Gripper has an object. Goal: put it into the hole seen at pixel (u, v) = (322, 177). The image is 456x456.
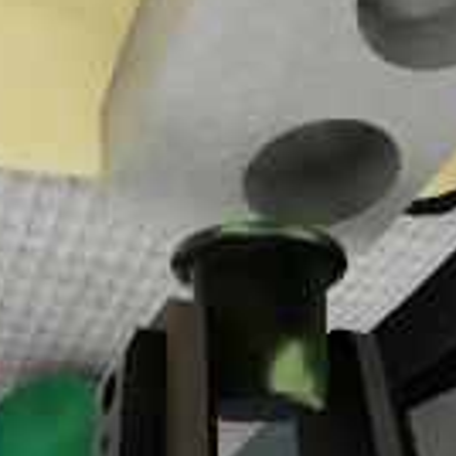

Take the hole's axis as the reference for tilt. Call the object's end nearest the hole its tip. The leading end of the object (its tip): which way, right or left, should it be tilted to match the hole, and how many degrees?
Left, 10°
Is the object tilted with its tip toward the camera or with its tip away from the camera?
It's tilted 8° with its tip toward the camera.
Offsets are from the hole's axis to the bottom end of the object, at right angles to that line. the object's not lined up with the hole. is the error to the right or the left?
to the left
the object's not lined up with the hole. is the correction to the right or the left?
to the right
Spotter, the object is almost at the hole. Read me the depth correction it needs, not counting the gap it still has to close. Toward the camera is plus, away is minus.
-9 mm
